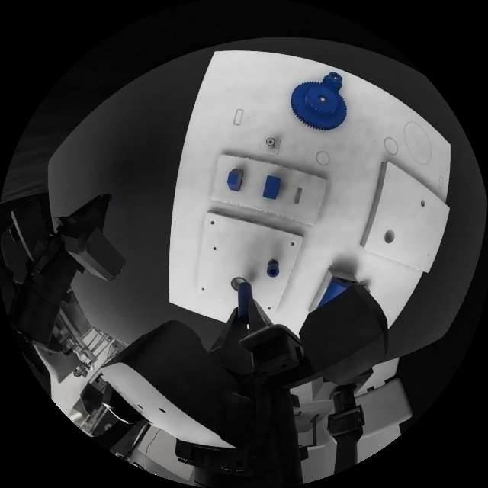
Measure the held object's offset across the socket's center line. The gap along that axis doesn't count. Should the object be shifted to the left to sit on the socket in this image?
Yes
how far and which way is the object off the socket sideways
6.7 mm right
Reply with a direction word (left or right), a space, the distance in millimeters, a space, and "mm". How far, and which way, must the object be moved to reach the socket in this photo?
left 6.7 mm
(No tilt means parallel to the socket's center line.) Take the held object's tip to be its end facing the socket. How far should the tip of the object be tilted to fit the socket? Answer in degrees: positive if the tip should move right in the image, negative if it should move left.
+14°
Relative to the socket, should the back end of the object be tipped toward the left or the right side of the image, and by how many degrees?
Toward the left side, 14 degrees
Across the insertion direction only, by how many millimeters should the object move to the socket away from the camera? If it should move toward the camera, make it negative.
+5.4 mm
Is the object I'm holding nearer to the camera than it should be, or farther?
It's nearer than it should be.
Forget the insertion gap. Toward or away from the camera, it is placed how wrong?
Too much toward the camera
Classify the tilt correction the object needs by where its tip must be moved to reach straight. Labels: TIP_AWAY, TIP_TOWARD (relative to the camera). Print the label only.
TIP_AWAY
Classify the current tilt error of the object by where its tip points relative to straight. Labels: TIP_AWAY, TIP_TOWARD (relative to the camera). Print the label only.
TIP_TOWARD
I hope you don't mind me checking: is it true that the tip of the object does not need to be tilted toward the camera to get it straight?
Yes
